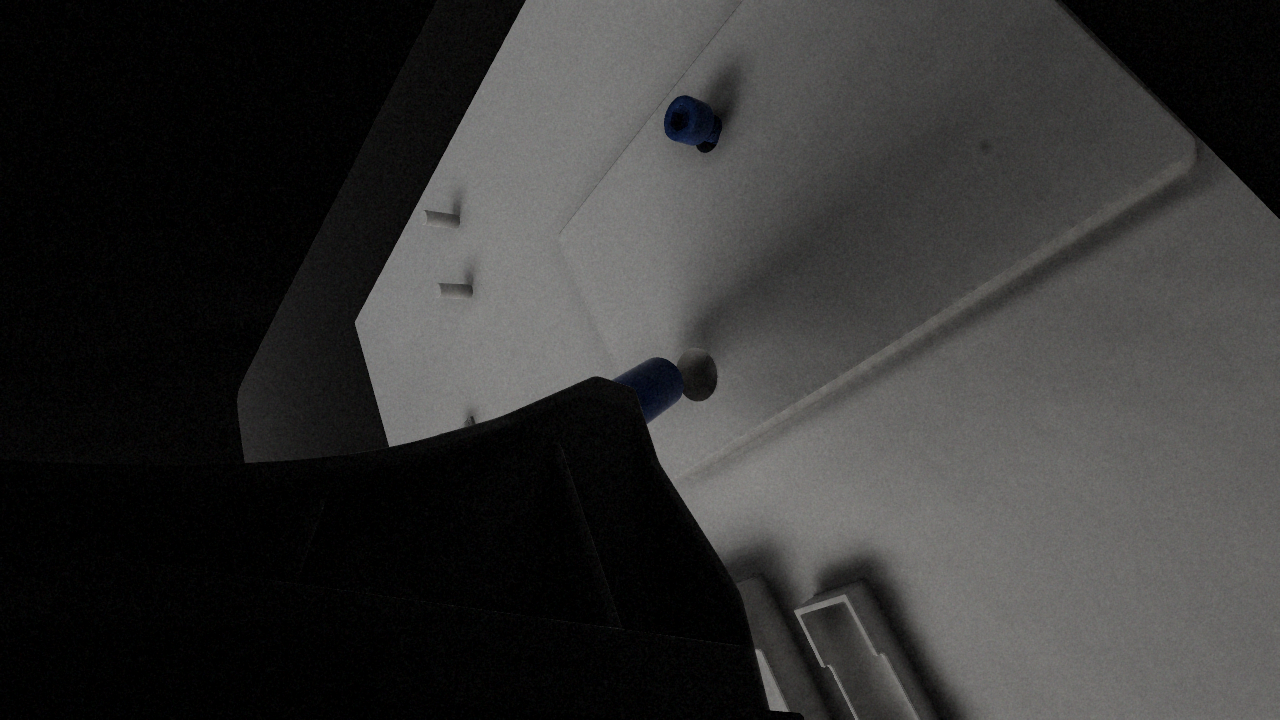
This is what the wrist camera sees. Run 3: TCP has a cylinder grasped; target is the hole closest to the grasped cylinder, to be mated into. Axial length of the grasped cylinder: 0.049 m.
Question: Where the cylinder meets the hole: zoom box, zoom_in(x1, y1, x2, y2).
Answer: zoom_in(600, 330, 740, 470)
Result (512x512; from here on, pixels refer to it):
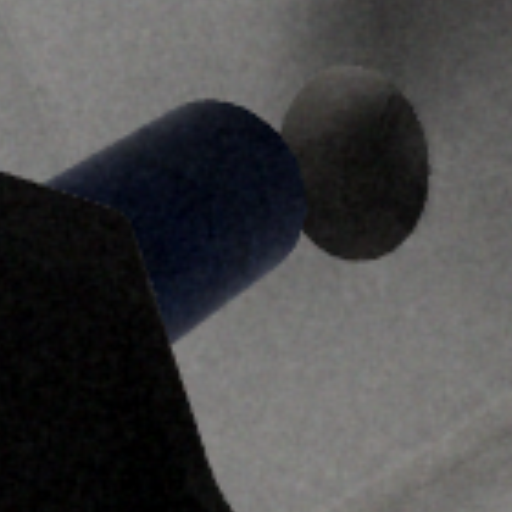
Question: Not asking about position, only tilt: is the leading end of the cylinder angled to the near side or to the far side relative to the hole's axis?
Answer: Far side
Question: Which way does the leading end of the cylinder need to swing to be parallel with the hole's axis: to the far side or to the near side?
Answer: Near side
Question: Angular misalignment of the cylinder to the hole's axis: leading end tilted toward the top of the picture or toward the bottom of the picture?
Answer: Up
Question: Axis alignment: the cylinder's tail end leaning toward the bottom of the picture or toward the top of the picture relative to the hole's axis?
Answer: Down
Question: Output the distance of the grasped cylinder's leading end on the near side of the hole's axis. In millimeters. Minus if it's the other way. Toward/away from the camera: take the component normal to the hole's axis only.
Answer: -2
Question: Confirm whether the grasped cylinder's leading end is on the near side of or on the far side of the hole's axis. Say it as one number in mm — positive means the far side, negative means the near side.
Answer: 2
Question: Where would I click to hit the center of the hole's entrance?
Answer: (350, 163)
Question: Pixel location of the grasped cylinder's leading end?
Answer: (223, 188)
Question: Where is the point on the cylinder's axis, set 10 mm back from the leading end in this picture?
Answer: (162, 228)
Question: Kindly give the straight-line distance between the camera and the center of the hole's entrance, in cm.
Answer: 18.5 cm
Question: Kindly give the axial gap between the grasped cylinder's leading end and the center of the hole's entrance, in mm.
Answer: 14
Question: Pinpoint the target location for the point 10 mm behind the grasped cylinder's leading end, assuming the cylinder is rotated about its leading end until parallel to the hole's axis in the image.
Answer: (137, 197)
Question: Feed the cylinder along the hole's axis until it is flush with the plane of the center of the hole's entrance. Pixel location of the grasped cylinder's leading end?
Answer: (331, 177)
